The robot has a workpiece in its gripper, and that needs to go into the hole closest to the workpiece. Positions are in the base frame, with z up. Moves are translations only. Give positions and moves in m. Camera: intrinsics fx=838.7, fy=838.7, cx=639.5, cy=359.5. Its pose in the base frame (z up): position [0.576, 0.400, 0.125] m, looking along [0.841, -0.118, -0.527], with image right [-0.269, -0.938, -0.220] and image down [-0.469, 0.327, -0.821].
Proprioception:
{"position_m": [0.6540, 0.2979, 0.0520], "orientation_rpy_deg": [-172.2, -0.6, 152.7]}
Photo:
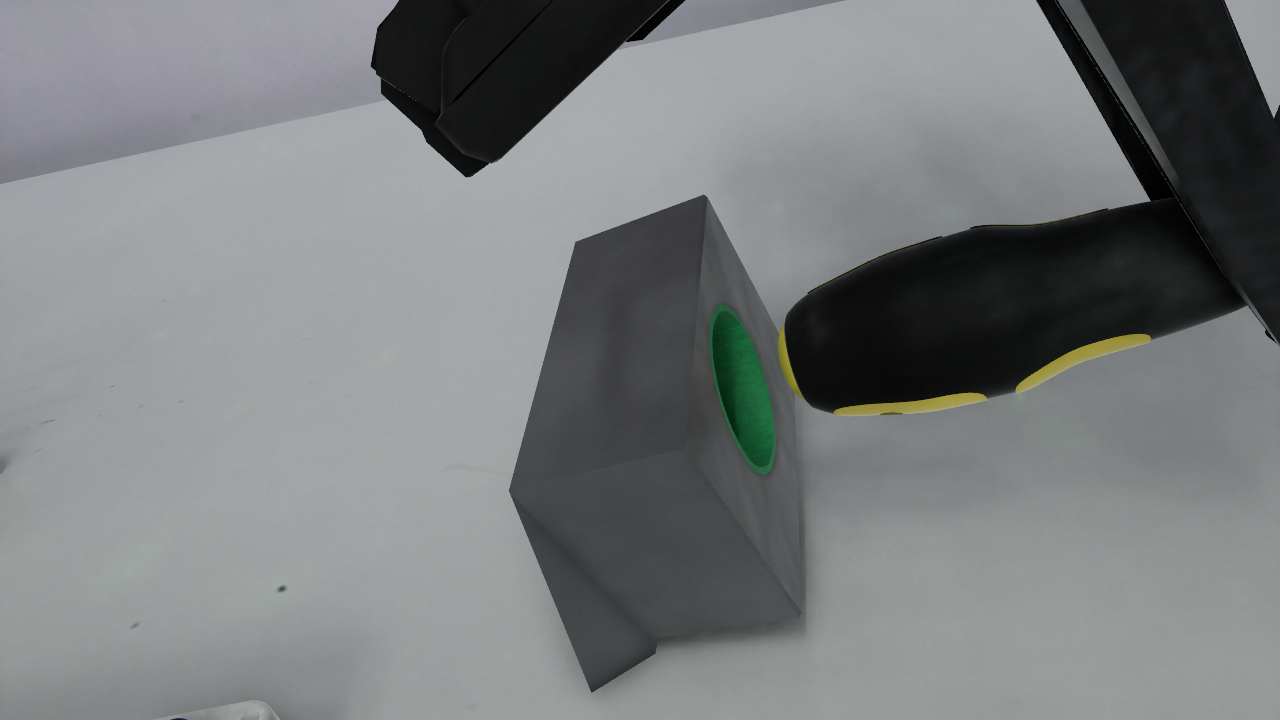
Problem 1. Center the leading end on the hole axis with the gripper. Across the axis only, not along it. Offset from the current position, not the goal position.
[-0.0002, -0.0006, -0.0026]
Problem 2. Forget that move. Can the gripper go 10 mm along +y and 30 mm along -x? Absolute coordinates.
[0.6240, 0.3079, 0.0520]
